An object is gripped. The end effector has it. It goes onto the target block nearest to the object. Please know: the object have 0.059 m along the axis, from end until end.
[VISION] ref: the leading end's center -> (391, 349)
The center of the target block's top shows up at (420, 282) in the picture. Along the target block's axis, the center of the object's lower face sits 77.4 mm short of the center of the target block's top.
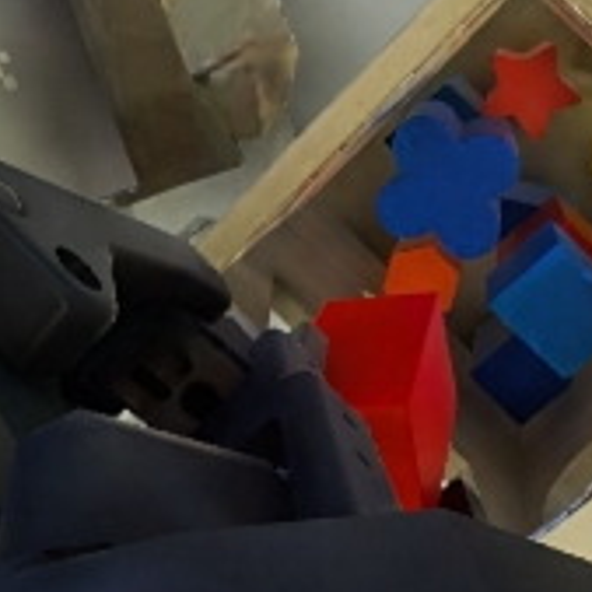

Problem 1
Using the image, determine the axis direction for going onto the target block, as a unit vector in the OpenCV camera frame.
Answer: [0.22, -0.13, 0.97]
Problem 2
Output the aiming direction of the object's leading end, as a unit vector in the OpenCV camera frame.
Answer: [0.24, -0.15, 0.96]
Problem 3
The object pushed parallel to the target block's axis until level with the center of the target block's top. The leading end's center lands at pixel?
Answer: (424, 262)
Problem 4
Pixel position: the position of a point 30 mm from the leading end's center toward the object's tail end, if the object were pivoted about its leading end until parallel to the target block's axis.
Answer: (370, 402)
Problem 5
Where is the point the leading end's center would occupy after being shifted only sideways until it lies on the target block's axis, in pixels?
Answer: (385, 376)
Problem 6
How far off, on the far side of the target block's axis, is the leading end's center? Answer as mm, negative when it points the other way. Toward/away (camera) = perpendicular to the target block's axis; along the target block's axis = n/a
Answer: -7.5
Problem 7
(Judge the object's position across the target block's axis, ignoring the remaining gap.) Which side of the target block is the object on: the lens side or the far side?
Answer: the lens side
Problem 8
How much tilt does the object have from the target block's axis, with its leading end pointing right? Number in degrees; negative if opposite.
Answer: 0
